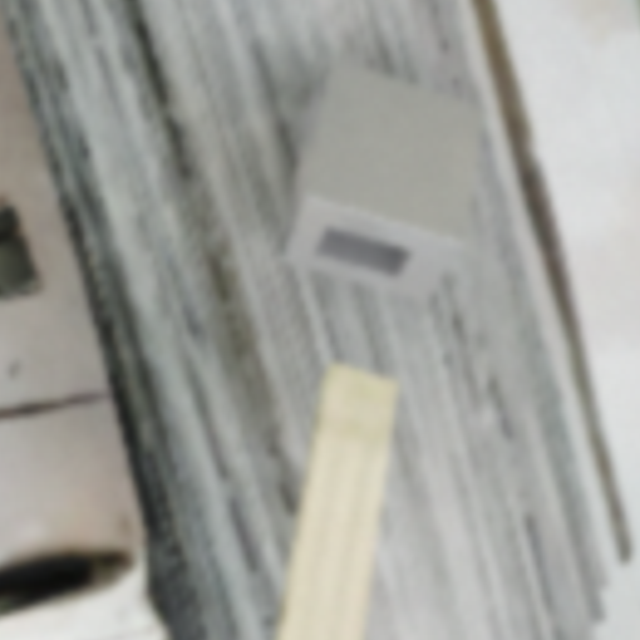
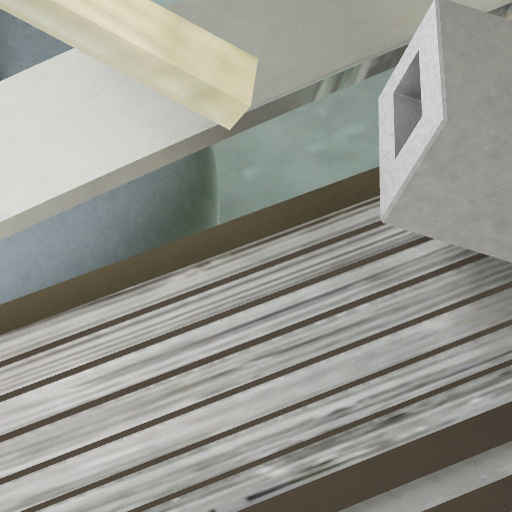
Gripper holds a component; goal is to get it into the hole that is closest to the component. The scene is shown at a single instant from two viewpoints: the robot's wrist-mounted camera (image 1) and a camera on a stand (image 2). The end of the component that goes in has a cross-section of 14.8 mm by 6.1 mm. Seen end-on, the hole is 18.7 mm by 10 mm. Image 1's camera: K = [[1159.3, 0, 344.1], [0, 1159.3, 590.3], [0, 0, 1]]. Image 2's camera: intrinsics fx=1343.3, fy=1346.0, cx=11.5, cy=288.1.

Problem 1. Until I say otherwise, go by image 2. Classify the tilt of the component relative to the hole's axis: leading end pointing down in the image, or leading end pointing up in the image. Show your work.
Leading end at (245, 94)
30 mm back along its center line: (88, 9)
If it were straight, that would be at (74, 41)
The difference has a component of 35.3 px up in the image
At about 6.19 px/mm, that's 35.3 / 6.19 = 5.7 mm
Its rear end leans asin(5.7 / 30) = 11° that way, so its leading end points down in the image
Answer: down
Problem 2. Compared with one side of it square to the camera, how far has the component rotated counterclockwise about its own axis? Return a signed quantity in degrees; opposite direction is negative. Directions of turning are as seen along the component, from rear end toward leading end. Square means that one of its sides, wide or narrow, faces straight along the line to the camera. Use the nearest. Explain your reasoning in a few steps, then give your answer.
Across its leading end, its midline runs from (235, 107) to (255, 81)
Square to the camera, that would run from (236, 110) to (254, 78)
So it's rolled about 31° clockwise
Answer: -31
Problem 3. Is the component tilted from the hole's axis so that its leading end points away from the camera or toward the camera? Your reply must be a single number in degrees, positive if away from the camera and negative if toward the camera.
5
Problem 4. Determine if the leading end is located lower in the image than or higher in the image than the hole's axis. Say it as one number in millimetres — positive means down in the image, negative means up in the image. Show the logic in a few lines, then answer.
Leading end at (245, 94), hole at (407, 103)
Gap along the axis ≈ 26.7 mm
Pushed straight in, it lands at (395, 141)
Its miss has a component of 38.9 px down in the image
Scale that way ≈ 6.09 px/mm
Offset = 38.9 / 6.09 = 6.4 mm
Answer: 6.4
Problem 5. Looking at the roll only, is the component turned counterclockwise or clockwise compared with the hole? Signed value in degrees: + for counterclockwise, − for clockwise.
2
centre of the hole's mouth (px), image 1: (362, 252)
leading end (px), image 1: (359, 380)
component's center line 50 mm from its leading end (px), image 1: (325, 587)
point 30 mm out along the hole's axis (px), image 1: (341, 378)
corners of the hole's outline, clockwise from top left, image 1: (325, 225), (412, 251), (398, 277), (314, 252)
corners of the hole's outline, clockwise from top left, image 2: (418, 48), (422, 116), (395, 160), (393, 92)
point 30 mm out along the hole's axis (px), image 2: (237, 51)
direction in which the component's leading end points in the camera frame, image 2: [0.88, 0.44, 0.16]
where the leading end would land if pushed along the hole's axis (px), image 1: (377, 270)
